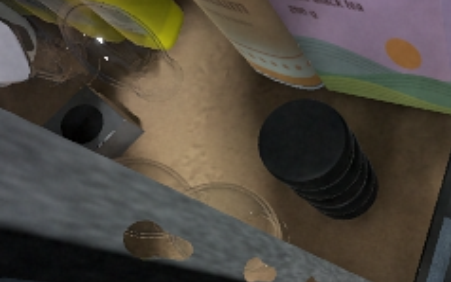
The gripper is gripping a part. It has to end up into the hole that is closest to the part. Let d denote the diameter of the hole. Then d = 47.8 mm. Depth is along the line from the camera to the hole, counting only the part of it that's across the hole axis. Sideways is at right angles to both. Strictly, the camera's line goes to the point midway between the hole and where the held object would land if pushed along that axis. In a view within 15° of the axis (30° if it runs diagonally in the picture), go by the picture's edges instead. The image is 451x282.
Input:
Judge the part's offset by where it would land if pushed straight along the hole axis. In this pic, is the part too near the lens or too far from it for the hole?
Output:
Too near
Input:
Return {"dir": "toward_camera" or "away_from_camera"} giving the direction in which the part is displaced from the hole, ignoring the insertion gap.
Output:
{"dir": "toward_camera"}
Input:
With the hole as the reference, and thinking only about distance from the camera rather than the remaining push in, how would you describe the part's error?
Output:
Closer to the camera than the target
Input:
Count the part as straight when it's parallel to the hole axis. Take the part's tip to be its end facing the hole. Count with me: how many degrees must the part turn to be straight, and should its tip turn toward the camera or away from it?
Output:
4 degrees, toward the camera.
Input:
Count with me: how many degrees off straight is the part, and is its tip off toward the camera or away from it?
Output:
4 degrees, away from the camera.
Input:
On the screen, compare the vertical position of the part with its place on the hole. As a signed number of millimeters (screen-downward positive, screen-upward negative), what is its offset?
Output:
-34 mm
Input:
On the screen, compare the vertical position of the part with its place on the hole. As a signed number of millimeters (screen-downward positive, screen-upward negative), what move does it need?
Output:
+34 mm
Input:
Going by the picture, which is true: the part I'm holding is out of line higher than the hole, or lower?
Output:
higher
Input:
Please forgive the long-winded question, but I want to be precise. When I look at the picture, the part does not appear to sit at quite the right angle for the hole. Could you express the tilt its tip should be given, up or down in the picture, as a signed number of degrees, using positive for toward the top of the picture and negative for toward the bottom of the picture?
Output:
+3°
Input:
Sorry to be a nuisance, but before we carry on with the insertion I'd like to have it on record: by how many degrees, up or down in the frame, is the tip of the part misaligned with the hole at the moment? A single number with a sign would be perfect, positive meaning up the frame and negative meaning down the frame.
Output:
-3°
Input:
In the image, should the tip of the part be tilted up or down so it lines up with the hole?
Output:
up
